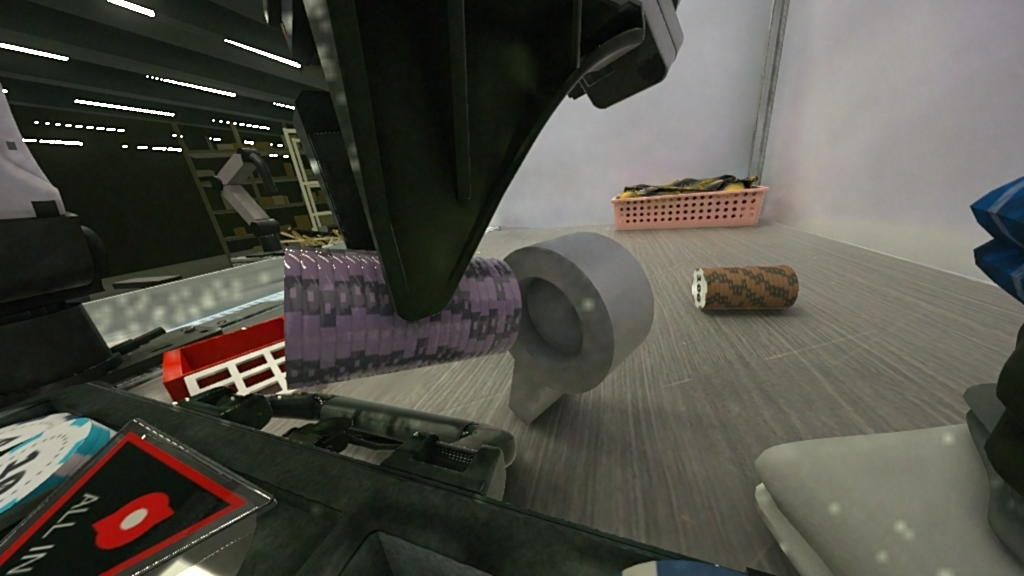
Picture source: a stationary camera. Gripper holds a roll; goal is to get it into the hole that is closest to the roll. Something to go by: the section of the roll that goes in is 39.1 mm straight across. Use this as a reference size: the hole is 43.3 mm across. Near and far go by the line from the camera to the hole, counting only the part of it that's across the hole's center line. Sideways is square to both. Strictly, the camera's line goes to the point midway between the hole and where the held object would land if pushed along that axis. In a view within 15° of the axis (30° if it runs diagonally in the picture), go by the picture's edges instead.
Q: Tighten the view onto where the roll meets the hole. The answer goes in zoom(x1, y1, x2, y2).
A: zoom(150, 90, 610, 550)
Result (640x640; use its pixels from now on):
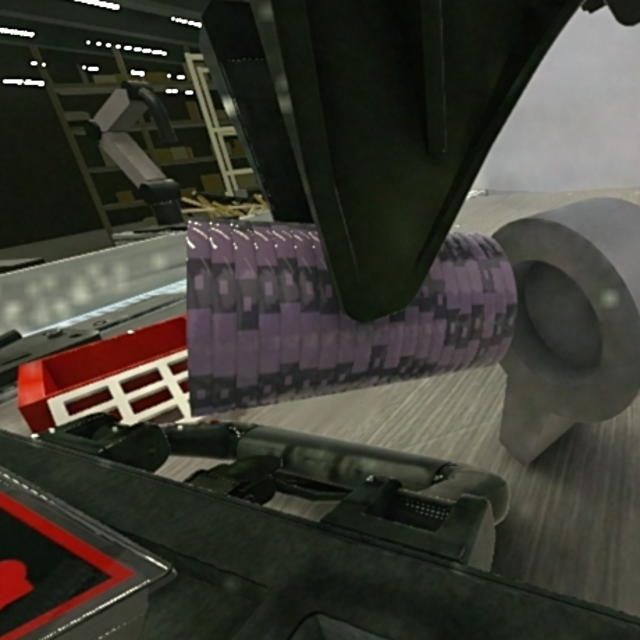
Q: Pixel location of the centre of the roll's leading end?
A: [476, 300]
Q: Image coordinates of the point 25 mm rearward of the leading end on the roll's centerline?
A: [394, 305]
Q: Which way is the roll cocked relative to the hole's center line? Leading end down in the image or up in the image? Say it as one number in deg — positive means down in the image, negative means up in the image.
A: 17
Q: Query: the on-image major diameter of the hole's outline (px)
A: 137 px
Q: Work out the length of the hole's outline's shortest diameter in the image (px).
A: 91 px
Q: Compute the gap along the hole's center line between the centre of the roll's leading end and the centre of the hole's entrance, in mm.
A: 20.4 mm
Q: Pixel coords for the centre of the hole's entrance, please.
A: [544, 324]
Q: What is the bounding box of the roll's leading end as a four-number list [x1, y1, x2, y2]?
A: [445, 233, 517, 367]
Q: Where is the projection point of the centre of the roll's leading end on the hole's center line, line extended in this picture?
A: [498, 350]
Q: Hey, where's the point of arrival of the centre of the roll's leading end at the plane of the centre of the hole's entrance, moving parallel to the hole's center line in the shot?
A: [524, 279]
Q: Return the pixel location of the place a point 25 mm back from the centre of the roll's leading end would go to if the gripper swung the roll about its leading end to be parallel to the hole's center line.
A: [402, 333]
